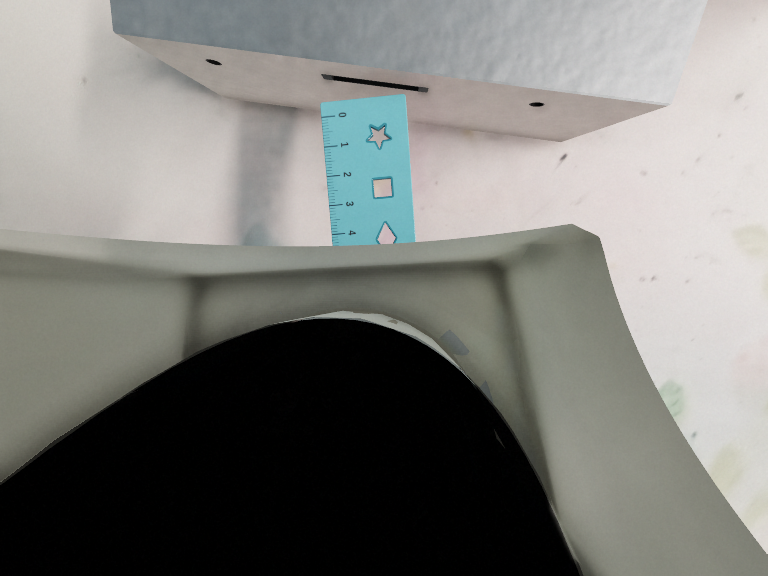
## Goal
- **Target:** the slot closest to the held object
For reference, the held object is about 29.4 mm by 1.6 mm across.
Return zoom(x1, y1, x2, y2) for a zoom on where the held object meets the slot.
zoom(210, 0, 490, 280)
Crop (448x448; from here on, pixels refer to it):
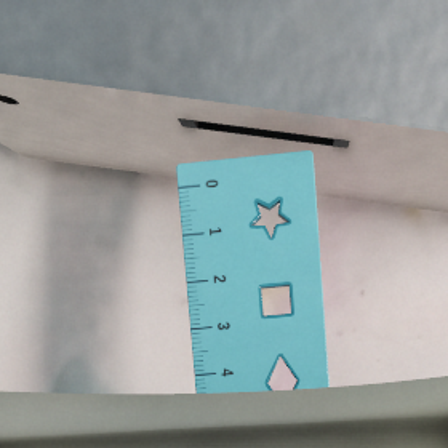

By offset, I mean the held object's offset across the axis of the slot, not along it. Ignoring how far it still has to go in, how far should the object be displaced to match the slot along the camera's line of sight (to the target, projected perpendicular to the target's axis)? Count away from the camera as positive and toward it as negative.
+10 mm

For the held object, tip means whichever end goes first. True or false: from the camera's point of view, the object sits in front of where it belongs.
True

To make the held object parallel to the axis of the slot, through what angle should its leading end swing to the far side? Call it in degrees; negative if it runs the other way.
-14

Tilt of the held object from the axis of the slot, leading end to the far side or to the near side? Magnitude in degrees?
14° to the far side

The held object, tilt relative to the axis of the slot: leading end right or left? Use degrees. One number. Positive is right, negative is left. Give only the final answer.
-10

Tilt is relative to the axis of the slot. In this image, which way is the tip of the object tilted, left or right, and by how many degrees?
Left, 10 degrees

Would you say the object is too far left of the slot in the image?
Yes

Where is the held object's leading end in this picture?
(244, 158)

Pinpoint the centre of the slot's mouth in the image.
(264, 133)

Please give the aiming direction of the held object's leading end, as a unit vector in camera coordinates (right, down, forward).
[-0.08, -1.00, -0.06]

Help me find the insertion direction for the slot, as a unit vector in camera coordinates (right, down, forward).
[0.12, -0.95, -0.28]

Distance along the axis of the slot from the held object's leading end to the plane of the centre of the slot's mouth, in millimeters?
8 mm

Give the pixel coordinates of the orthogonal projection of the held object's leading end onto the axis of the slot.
(260, 174)

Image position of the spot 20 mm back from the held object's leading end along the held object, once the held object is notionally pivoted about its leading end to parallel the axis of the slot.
(234, 258)

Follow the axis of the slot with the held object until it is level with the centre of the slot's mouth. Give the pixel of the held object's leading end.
(248, 113)

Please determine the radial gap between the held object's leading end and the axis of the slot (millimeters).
11
